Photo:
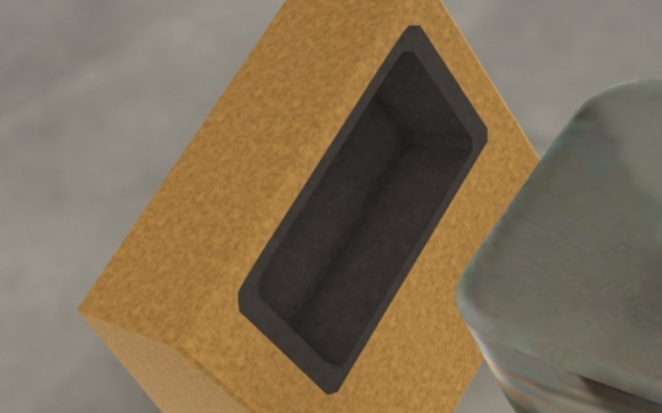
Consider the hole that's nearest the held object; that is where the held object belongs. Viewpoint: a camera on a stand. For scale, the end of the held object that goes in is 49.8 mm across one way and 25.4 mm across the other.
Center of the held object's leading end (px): x=540, y=239
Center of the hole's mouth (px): x=372, y=211
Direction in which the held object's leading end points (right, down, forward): [-0.64, -0.25, 0.72]
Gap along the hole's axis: 34.8 mm
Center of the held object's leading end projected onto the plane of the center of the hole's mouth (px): x=372, y=209
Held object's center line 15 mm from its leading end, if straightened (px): x=631, y=255

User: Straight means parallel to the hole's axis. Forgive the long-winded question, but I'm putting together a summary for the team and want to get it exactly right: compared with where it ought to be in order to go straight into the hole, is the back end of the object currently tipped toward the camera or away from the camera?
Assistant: Away

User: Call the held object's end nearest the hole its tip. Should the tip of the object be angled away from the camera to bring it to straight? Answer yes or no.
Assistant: yes

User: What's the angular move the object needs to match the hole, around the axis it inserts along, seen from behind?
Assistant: 6 degrees counterclockwise

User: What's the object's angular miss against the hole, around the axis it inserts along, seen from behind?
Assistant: 6 degrees clockwise

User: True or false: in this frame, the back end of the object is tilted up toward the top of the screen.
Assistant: False

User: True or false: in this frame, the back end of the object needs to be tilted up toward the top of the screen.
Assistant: True

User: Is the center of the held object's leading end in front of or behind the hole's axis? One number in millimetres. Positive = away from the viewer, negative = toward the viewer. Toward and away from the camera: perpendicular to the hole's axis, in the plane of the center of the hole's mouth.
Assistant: -0.1
